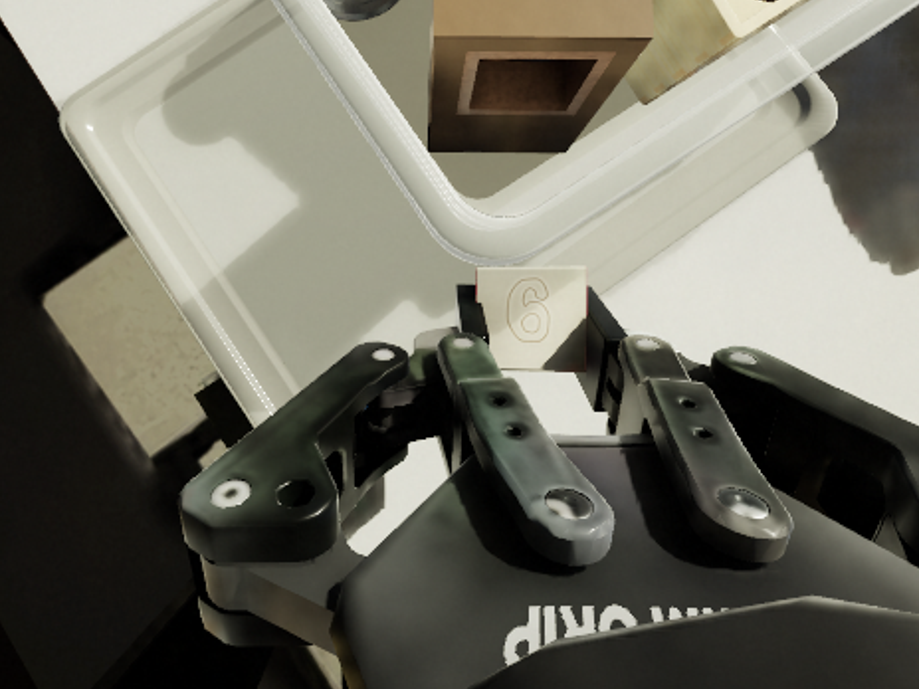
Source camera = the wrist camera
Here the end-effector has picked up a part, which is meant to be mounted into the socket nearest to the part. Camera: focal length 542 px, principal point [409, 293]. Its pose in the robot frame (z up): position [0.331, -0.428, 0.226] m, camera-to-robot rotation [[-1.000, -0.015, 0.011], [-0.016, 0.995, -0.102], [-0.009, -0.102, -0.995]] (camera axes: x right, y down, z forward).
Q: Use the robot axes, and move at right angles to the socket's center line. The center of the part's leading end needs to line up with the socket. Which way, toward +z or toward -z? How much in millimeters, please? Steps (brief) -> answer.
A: Move to the right ≈ -0.1 mm, along [-0.98, 0.00, 0.20]
Move further from the camera ≈ -2.0 mm, along [-0.20, 0.00, -0.98]
z: -0.1 × 0.2 + -2.0 × -0.98 = 1.9 mm
=> +z, 1.9 mm

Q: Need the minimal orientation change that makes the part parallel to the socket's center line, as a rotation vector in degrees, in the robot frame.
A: [1, 0, 0]

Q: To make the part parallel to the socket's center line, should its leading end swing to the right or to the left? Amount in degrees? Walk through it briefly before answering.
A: Leading end at [528, 272]
20 mm back along its center line: [528, 337]
If it were straight, that would be at [528, 337]
The difference has a component of 0.2 px to the left
At about 3.35 px/mm, that's 0.2 / 3.35 = 0.1 mm
Its rear end leans asin(0.1 / 20) = 0° that way
=> 0°

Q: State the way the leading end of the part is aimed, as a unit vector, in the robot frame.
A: [0.00, -1.00, 0.01]

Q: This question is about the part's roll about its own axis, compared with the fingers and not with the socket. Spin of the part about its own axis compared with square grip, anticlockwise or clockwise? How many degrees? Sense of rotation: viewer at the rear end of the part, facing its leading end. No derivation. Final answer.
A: anticlockwise, 9°

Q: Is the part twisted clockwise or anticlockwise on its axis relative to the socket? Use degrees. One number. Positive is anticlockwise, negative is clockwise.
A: 9

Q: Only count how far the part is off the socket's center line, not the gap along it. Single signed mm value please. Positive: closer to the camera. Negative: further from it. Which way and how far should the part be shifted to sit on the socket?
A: 2.0

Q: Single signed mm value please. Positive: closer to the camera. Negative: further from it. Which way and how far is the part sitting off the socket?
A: -2.0
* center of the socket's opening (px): [526, 87]
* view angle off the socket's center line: 64°
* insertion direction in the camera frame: [0.02, -0.99, 0.10]
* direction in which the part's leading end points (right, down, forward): [0.02, -1.00, 0.09]

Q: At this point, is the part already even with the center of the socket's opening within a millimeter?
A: no
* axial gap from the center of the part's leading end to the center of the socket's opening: 59.0 mm
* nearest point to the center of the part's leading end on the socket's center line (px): [527, 271]
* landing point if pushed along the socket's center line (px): [527, 90]
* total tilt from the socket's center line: 1°
